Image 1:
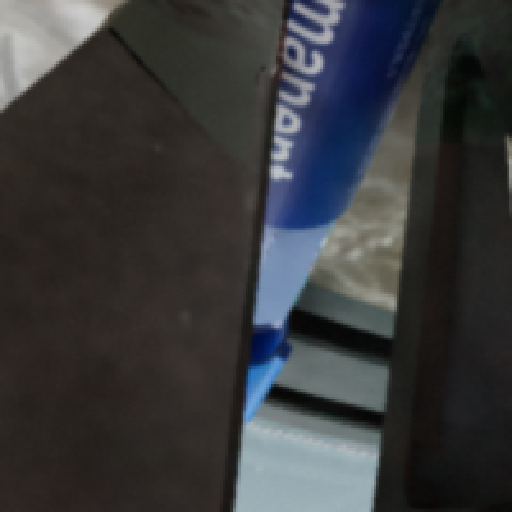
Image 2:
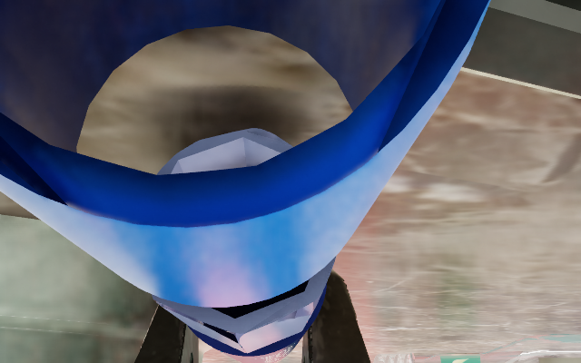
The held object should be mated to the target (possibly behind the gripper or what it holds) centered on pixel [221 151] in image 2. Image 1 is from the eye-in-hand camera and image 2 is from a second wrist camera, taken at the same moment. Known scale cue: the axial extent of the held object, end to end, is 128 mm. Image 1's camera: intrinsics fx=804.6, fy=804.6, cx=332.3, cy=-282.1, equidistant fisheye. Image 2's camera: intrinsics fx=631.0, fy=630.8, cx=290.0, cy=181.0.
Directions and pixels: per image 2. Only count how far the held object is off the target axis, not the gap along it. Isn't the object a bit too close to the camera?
Yes
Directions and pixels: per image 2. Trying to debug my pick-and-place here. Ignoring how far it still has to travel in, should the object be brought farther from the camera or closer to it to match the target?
Farther
